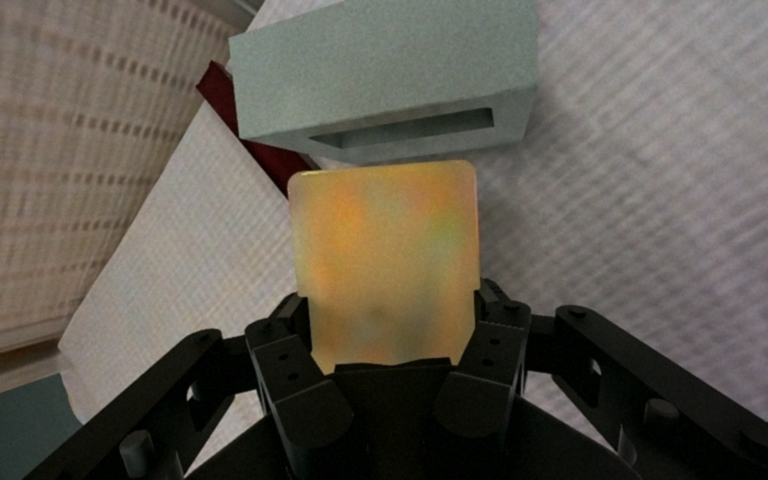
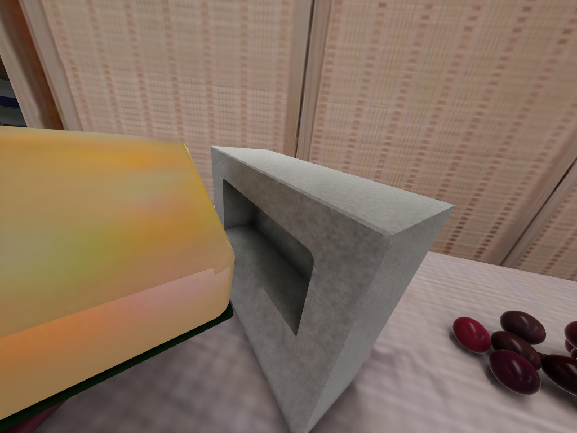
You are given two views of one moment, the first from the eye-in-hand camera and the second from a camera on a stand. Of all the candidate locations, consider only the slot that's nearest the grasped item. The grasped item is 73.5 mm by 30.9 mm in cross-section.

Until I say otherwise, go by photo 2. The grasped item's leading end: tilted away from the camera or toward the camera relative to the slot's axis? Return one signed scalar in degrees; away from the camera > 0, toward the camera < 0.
-1
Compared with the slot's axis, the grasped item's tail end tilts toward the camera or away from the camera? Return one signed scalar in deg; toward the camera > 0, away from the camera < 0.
-1
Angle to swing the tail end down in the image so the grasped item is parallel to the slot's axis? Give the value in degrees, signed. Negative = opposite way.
0
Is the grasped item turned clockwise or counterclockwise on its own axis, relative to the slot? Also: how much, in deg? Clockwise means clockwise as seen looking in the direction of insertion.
Clockwise, 16 degrees
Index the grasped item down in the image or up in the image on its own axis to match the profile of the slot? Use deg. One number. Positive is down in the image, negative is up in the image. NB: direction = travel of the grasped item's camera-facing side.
-16
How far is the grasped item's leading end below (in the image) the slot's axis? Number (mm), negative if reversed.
-13.9
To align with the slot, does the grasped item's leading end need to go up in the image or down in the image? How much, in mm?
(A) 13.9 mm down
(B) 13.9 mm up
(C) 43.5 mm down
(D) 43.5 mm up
A
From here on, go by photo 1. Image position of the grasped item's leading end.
(381, 169)
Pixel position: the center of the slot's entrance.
(401, 132)
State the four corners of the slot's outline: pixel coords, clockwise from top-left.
(304, 137), (491, 106), (494, 126), (342, 149)
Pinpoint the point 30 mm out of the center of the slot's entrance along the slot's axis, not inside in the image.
(405, 199)
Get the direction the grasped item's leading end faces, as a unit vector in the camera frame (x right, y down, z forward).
[-0.07, -0.99, -0.11]
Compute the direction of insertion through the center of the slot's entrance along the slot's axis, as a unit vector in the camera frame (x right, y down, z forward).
[-0.07, -0.99, -0.10]
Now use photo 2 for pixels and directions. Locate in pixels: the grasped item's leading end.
(205, 212)
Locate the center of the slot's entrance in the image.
(250, 237)
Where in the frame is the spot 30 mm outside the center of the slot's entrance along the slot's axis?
(172, 256)
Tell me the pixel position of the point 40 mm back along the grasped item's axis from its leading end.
(44, 235)
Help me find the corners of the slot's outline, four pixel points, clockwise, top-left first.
(222, 177), (316, 255), (296, 337), (224, 230)
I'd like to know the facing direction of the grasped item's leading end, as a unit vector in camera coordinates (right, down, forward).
[0.81, -0.16, 0.56]
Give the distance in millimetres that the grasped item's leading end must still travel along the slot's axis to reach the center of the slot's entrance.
16.7 mm
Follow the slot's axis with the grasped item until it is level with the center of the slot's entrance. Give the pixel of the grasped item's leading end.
(245, 207)
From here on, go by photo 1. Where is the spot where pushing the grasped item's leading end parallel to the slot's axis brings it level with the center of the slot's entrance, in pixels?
(378, 128)
